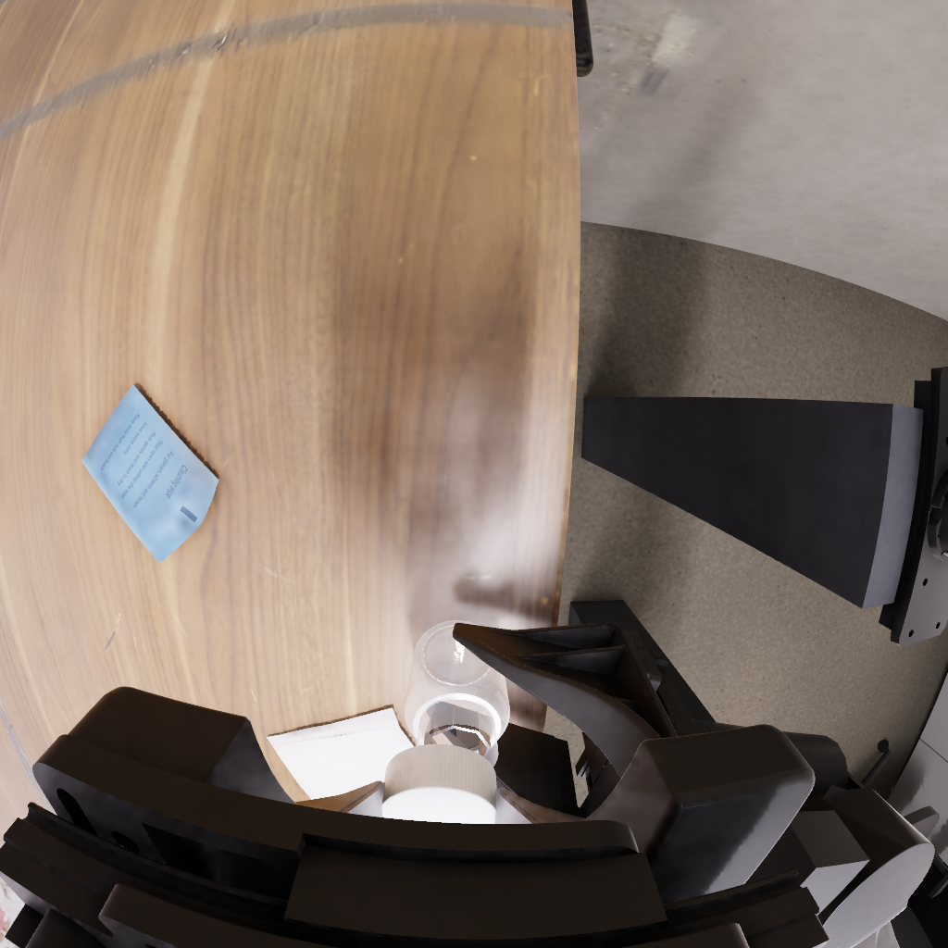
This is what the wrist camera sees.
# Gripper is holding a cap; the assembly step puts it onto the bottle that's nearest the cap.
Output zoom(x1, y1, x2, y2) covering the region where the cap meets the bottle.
zoom(300, 620, 540, 860)
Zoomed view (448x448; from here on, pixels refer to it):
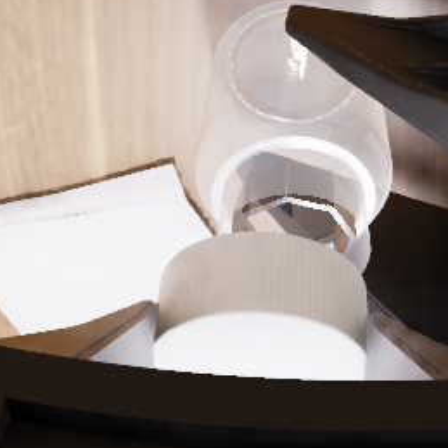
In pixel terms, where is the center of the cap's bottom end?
[263, 293]
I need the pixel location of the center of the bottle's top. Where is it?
[292, 243]
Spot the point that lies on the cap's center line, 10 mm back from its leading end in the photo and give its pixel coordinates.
[261, 337]
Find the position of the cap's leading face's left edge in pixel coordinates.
[160, 287]
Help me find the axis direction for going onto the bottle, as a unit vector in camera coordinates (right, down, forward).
[-0.02, -0.15, 0.99]
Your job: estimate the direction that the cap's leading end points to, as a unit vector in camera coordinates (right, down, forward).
[-0.01, -0.29, 0.96]
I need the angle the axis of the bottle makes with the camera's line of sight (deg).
41
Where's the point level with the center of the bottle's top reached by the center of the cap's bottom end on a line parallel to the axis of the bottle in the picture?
[267, 210]
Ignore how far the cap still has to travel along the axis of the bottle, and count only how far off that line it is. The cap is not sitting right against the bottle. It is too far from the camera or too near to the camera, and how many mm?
Too near to the camera, by 9.1 mm.
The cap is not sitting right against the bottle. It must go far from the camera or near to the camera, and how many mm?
Far from the camera, by 9.1 mm.
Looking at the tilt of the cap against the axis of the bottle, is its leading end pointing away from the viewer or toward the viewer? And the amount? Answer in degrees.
8 deg toward
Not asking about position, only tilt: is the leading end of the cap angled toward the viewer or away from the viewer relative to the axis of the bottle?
Toward
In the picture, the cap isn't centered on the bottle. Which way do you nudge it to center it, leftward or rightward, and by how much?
Rightward, 5.4 mm
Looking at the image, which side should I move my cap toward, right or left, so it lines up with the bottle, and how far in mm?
Right, 5.4 mm
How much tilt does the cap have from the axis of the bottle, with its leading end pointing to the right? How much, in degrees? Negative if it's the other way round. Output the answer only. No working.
0
